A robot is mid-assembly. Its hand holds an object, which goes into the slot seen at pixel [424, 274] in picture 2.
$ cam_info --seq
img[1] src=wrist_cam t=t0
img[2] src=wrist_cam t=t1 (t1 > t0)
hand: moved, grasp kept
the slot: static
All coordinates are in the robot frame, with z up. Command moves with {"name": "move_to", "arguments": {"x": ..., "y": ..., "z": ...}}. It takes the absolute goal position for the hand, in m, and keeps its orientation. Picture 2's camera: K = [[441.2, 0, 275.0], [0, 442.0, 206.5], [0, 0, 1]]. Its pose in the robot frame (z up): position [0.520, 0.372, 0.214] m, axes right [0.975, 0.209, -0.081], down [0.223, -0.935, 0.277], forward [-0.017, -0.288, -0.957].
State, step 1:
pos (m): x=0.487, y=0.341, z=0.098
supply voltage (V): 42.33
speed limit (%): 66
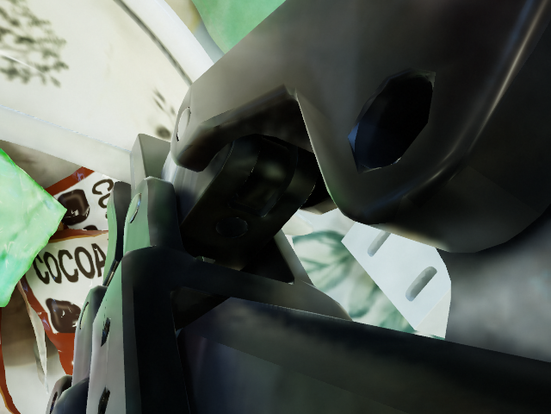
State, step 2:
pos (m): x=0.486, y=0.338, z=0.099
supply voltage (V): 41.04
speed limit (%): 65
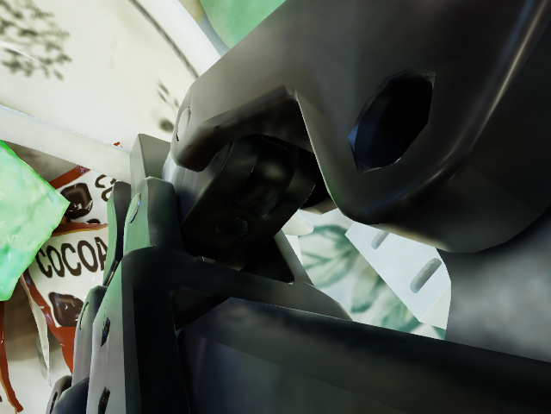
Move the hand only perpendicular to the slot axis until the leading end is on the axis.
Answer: {"name": "move_to", "arguments": {"x": 0.491, "y": 0.340, "z": 0.106}}
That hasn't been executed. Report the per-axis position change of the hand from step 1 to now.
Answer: x=-0.001, y=-0.003, z=0.001
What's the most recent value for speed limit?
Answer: 65%
